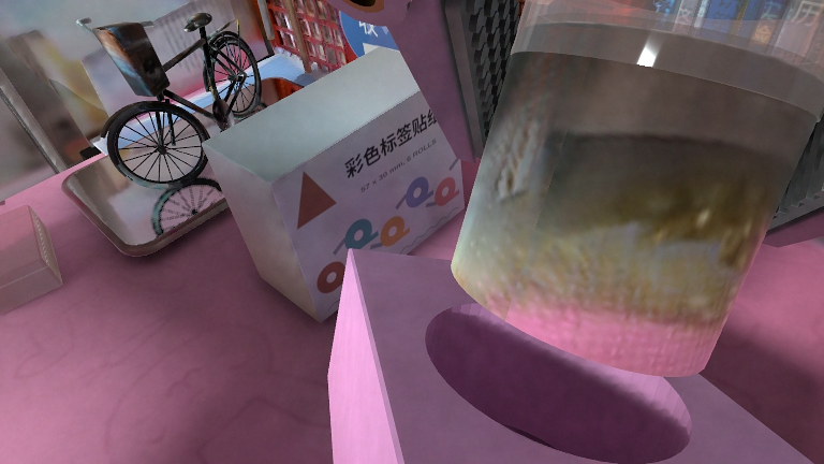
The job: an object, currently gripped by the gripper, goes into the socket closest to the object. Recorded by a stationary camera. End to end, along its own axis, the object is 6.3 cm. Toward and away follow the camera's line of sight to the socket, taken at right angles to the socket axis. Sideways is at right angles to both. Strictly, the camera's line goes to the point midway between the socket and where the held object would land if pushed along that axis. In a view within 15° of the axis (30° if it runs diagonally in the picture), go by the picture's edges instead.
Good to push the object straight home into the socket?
No. Tilt the object's tail end 3.0° left, pivoting on its leading end. Shift the object 3 mm closer to the camera. Then guide it straight in.
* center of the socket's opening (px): [549, 363]
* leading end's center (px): [567, 303]
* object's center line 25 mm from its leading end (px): [609, 187]
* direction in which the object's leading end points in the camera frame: [-0.24, 0.93, 0.26]
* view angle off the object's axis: 72.7°
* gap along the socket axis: 13 mm
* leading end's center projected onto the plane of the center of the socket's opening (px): [551, 358]
